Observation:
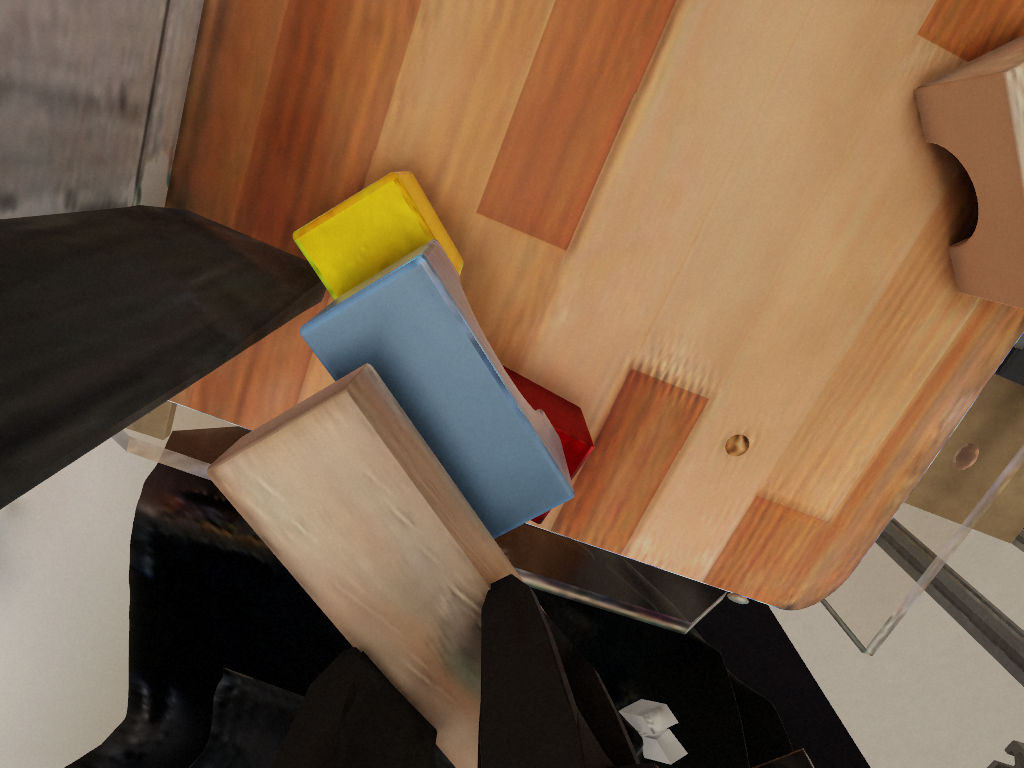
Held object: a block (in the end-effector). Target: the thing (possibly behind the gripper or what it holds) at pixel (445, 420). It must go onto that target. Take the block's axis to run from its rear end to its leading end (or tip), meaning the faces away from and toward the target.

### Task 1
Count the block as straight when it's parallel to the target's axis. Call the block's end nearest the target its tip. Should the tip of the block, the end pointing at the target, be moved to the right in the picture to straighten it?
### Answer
No

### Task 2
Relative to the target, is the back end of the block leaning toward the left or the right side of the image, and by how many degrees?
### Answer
Toward the left side, 4 degrees

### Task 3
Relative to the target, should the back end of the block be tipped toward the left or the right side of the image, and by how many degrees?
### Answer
Toward the right side, 4 degrees

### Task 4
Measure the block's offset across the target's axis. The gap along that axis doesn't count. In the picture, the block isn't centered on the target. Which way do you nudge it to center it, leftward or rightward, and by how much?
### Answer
Leftward, 4.1 mm

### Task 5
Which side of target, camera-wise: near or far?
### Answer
Far.

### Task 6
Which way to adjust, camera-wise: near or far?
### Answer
Near.

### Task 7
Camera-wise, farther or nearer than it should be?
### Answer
Farther
